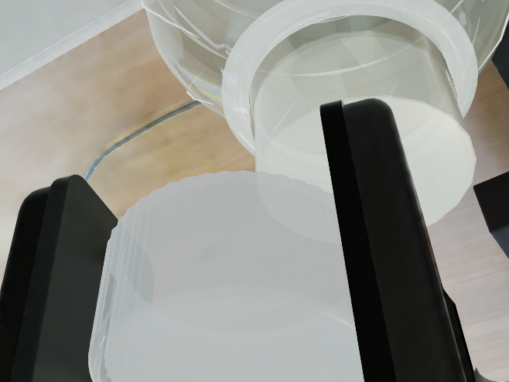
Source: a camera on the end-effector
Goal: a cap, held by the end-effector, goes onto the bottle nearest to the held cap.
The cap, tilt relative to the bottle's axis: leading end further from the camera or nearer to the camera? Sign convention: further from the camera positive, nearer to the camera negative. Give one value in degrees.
+2

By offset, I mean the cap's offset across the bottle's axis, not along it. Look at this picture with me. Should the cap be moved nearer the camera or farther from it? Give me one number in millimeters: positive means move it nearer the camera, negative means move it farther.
+4.7 mm

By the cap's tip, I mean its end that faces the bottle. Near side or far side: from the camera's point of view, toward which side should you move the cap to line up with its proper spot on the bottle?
Near side

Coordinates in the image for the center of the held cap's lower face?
[240, 265]

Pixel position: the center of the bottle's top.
[364, 178]

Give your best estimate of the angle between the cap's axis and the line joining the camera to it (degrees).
52

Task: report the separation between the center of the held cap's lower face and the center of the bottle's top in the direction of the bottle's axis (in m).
0.0068

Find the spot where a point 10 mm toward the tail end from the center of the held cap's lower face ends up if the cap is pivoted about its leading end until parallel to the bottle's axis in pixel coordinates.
[241, 351]

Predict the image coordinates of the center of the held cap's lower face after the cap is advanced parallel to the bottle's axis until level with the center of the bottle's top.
[240, 216]

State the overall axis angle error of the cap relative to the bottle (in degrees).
2
